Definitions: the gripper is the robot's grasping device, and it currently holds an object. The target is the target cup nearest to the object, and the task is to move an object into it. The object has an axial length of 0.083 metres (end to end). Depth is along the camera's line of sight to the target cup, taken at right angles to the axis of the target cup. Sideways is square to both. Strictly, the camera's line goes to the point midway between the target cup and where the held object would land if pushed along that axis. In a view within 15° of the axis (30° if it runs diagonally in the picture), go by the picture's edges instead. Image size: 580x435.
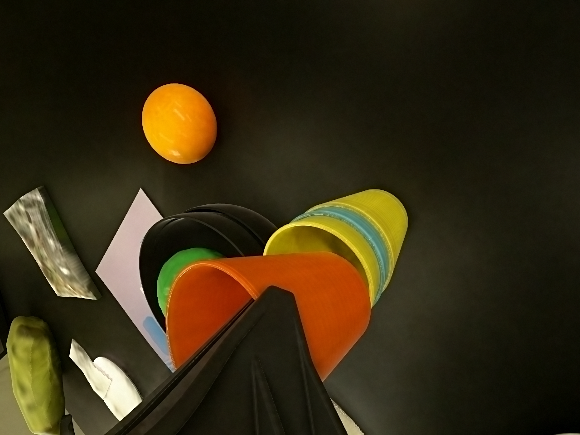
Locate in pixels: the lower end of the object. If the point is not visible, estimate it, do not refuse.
(329, 297)
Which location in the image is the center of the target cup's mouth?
(313, 280)
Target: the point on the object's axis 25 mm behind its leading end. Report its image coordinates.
(303, 310)
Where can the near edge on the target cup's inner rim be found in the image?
(346, 244)
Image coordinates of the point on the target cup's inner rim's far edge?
(285, 310)
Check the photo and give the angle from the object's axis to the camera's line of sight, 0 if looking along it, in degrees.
39°
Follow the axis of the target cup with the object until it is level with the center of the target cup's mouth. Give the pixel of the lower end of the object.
(338, 288)
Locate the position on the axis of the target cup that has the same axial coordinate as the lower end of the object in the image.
(304, 288)
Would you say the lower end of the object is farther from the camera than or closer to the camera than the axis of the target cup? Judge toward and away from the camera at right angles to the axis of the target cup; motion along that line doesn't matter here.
Closer
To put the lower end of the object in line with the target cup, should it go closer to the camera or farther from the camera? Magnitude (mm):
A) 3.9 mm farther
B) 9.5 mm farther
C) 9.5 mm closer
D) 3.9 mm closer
B
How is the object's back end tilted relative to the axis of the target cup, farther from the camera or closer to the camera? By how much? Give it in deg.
Closer, 3°
